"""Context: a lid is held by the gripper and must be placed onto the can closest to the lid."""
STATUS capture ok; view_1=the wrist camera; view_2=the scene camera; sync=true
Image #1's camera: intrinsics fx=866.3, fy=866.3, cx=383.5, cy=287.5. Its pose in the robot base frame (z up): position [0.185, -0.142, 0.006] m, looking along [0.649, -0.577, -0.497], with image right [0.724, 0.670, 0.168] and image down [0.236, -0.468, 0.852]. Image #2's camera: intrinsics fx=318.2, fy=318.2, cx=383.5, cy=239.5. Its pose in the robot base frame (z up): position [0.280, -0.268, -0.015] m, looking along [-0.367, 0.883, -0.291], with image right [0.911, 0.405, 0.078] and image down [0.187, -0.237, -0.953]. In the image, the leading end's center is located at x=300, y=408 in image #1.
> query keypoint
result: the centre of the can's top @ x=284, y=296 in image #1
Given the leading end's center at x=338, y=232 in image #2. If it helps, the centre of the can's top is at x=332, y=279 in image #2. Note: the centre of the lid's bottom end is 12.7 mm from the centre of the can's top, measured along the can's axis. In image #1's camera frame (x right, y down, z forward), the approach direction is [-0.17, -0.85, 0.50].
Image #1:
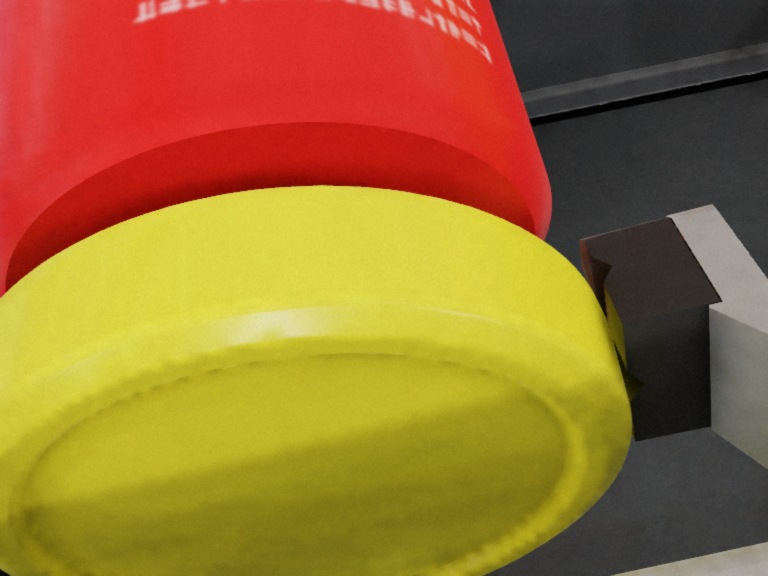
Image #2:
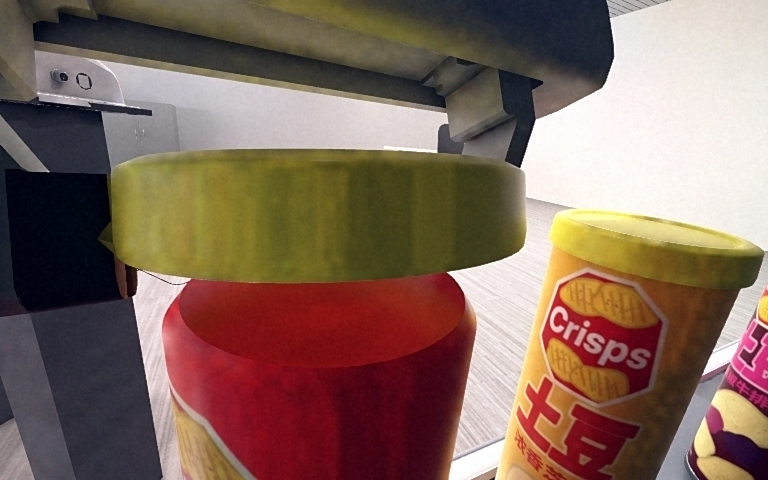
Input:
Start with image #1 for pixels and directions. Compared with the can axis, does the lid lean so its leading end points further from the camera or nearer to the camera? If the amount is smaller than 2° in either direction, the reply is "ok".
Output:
Further
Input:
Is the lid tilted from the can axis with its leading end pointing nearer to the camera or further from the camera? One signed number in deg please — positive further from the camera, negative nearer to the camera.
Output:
+9
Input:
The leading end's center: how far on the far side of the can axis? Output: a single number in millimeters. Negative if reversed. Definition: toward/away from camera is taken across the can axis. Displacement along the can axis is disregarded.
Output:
+4.4
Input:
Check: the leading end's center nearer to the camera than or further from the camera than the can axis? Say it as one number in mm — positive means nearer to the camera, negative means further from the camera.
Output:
-4.4
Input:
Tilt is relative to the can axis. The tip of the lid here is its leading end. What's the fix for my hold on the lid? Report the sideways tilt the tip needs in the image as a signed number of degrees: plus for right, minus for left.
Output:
-2°
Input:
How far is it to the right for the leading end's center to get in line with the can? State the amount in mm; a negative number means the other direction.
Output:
-0.2
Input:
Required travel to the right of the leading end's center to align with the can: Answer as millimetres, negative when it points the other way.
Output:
-0.2
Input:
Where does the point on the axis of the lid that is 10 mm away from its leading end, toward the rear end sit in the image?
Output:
x=307, y=486
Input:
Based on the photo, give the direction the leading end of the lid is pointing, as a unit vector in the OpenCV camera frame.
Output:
[-0.14, -0.77, 0.62]
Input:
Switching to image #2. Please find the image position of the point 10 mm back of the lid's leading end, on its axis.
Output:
x=337, y=184
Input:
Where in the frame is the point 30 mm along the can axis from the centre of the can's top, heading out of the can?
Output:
x=337, y=146
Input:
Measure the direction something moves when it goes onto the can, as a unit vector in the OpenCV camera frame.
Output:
[-0.08, 0.95, 0.29]
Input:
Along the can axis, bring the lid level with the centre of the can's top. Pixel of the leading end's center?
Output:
x=336, y=287
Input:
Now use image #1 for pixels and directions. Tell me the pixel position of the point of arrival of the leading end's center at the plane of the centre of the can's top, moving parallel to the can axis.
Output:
x=287, y=314
